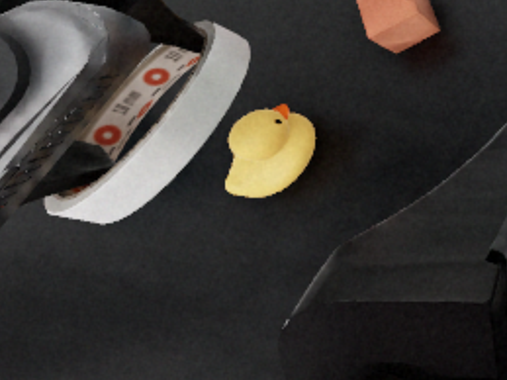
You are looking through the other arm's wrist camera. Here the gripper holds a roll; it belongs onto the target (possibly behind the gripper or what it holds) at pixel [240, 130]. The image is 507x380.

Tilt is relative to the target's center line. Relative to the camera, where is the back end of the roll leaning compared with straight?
Away from the camera
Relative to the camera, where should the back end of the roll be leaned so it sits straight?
Toward the camera
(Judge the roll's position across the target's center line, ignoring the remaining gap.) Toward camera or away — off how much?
2.1 mm toward the camera.
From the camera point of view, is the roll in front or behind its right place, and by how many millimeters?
In front, 2.1 mm
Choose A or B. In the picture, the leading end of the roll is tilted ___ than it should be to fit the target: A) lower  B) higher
A
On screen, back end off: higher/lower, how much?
Higher, 7.1°
